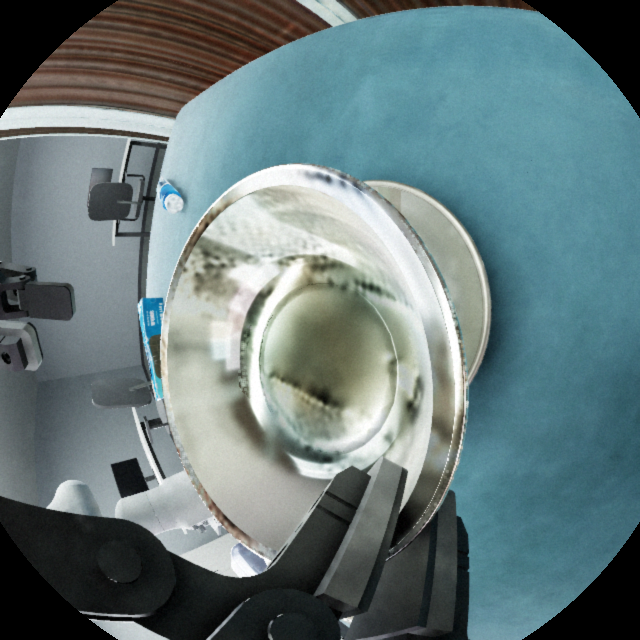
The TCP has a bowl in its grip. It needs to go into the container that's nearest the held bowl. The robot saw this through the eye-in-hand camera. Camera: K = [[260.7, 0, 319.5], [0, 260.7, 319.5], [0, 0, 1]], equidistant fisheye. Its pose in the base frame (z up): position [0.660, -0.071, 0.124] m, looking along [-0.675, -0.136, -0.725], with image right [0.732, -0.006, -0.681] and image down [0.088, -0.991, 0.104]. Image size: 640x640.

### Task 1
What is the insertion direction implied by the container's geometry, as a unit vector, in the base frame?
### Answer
[0.00, 0.00, -1.00]
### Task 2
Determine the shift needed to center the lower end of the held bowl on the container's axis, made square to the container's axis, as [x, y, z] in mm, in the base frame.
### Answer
[-6.4, 21.8, 0.0]
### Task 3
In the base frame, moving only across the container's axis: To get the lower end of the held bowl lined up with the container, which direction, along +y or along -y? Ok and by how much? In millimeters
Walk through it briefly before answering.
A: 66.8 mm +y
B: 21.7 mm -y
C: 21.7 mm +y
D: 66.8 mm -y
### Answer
Move toward the bottom of the picture ≈ -22.7 mm, along [0.31, -0.95, 0.00]
Move to the far side ≈ -0.5 mm, along [-0.95, -0.31, 0.00]
y: -22.7 × -0.95 + -0.5 × -0.31 = 21.7 mm
Answer: C
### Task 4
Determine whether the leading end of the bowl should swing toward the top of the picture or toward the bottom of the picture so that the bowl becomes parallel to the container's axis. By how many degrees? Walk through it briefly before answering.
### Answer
Leading end at (316, 369)
30 mm back along its center line: (258, 377)
If it were straight, that would be at (255, 389)
The difference has a component of 12.0 px toward the top of the picture
At about 2.96 px/mm, that's 12.0 / 2.96 = 4.1 mm
Its rear end leans asin(4.1 / 30) = 8° that way, so its leading end points toward the bottom of the picture
Answer: Up, 8°
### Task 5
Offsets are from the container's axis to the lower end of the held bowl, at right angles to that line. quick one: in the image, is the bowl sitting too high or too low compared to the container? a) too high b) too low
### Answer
b
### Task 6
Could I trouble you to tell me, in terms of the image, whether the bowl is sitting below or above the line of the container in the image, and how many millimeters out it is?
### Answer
Below, 22.7 mm
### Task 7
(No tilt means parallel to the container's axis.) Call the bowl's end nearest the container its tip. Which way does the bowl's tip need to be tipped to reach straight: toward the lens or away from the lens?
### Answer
Toward the lens, by 7°.
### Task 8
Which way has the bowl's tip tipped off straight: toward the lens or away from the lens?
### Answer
Away from the lens, by 7°.
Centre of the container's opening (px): (353, 309)
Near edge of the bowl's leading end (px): (407, 356)
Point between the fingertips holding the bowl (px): (391, 515)
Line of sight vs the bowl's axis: 40°
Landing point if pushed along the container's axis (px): (363, 352)
